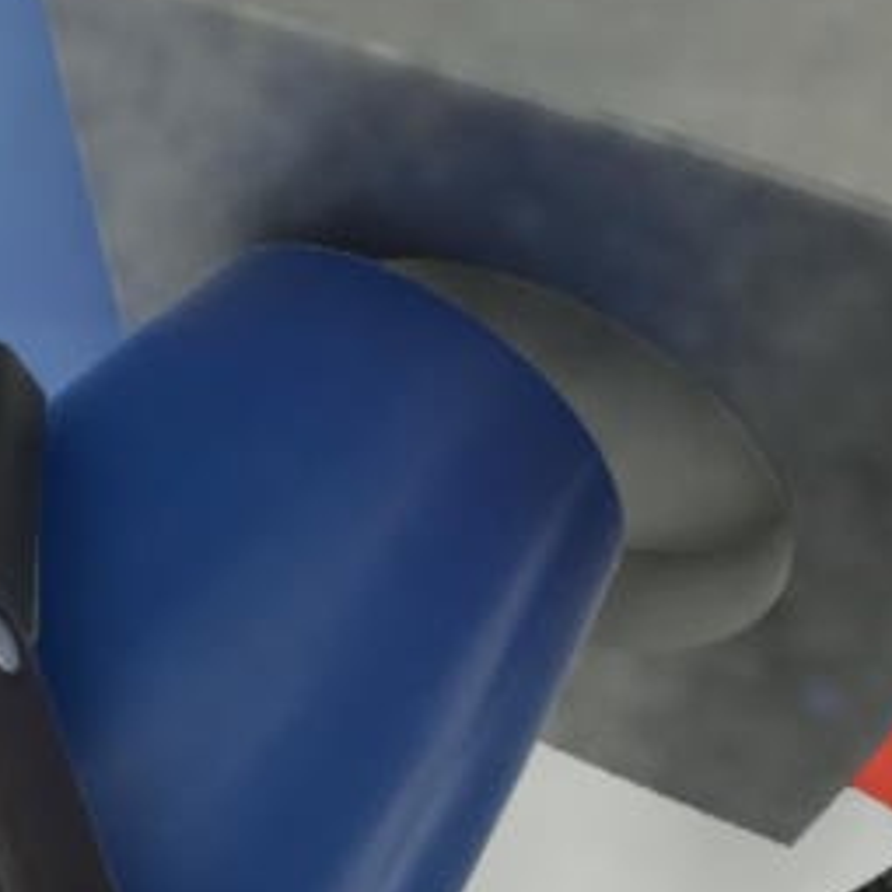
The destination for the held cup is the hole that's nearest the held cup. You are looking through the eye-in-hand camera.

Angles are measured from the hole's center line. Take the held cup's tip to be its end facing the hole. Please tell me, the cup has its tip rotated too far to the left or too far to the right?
Too far to the right.

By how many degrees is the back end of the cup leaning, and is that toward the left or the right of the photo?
4°, toward the left.

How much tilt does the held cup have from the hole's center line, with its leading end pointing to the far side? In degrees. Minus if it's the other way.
-3

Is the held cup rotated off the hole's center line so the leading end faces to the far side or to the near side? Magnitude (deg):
Near side, 3°

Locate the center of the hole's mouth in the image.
(515, 481)

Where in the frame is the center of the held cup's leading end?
(405, 431)

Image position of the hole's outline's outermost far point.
(438, 584)

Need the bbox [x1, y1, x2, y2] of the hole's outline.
[270, 259, 792, 650]

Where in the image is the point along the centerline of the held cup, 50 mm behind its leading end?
(128, 776)

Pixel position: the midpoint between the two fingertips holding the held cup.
(141, 630)

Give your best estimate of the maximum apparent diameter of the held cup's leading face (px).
497 px

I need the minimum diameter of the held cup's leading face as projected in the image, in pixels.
239 px

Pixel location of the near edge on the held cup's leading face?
(468, 301)

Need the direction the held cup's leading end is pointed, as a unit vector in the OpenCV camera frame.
[0.58, -0.62, 0.53]

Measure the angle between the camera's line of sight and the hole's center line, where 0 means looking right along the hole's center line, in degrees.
58°

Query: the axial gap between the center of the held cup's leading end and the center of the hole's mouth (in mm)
2.5 mm

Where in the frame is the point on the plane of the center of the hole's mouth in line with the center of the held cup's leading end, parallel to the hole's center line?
(415, 415)

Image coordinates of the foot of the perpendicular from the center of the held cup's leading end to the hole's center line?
(505, 497)

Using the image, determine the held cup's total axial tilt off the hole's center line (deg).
5°
